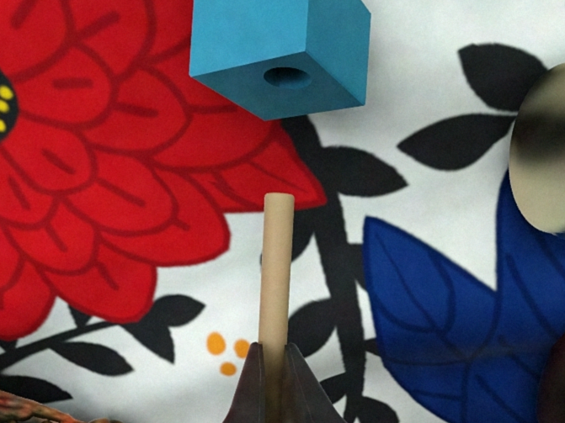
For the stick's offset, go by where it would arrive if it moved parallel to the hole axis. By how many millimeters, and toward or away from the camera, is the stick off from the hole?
4.4 mm away from the camera.
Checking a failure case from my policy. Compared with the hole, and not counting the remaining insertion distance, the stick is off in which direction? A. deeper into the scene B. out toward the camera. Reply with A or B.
A
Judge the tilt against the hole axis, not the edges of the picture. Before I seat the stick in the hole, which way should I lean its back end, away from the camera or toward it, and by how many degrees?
Toward the camera, by 5 degrees.
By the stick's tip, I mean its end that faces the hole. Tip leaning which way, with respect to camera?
Toward the camera.
